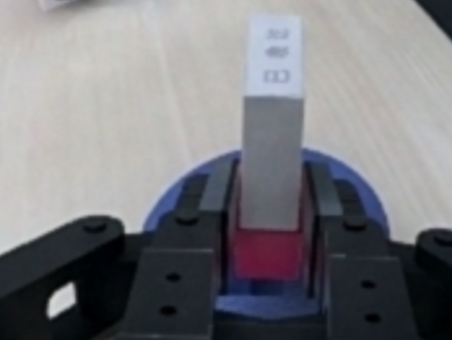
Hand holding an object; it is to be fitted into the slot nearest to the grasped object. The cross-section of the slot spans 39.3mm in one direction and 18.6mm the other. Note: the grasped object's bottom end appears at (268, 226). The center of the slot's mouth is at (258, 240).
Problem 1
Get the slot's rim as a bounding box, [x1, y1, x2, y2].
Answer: [222, 191, 291, 295]
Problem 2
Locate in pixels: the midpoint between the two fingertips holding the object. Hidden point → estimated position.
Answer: (270, 202)
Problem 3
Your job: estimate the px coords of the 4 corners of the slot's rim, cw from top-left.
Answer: (237, 192), (291, 191), (283, 295), (222, 295)
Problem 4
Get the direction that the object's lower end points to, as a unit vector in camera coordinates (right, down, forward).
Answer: [-0.02, 0.76, 0.65]
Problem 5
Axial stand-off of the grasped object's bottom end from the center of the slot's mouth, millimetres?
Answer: 7.6 mm
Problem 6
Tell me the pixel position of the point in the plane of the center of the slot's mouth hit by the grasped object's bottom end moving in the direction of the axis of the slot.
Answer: (272, 239)
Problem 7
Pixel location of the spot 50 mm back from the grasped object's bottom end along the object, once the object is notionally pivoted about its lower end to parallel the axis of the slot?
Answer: (237, 111)
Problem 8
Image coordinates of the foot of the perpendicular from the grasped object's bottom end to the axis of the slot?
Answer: (254, 227)
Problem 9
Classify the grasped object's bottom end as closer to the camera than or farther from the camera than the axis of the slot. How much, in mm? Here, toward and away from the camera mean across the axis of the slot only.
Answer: Closer, 1.0 mm
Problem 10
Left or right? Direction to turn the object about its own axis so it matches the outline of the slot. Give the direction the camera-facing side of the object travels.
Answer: Left
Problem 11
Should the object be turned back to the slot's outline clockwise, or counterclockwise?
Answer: clockwise
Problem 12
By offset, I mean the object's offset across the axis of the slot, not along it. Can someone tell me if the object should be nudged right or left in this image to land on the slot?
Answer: It should be nudged left.
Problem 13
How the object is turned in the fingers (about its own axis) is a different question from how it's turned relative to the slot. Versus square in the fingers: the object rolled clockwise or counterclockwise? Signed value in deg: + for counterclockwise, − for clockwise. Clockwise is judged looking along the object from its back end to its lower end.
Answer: 0.0
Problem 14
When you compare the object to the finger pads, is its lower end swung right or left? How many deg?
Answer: Right, 0.4°
